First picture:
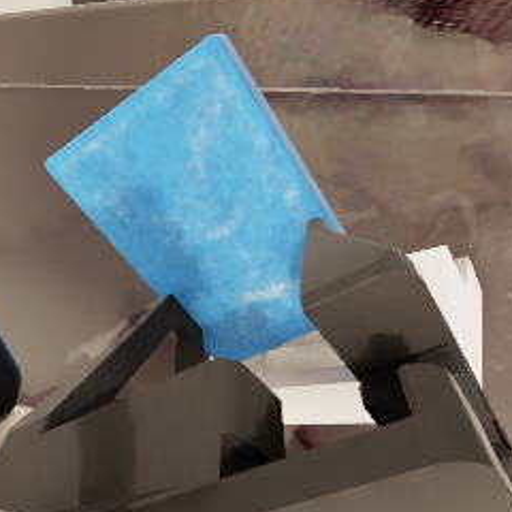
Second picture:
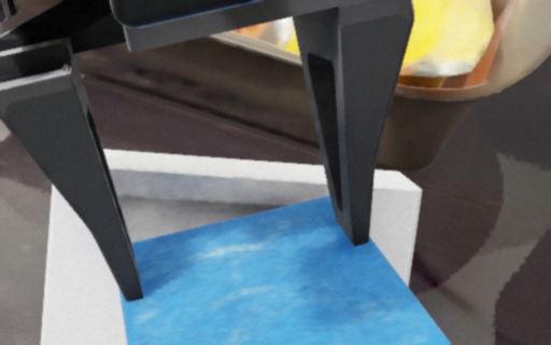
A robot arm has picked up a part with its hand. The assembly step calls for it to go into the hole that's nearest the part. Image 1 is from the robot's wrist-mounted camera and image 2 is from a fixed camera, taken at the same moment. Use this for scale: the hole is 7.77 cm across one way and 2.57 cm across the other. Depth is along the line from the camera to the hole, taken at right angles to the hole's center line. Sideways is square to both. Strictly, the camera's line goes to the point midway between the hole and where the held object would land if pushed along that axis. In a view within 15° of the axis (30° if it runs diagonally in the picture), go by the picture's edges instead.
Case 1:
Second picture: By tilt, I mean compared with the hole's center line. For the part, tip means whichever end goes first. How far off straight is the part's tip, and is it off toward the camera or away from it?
5°, toward the camera
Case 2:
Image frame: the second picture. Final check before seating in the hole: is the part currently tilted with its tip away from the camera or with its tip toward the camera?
It is tilted with its tip 5° toward the camera.
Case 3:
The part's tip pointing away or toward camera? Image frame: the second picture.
toward
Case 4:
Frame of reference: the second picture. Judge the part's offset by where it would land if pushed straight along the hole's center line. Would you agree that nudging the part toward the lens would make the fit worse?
Yes
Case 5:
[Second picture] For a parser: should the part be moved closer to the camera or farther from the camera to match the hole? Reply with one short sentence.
It should be moved farther from the camera.
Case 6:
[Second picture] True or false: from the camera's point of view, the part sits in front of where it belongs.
True
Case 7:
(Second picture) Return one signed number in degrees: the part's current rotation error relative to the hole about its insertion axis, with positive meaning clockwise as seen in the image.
-18
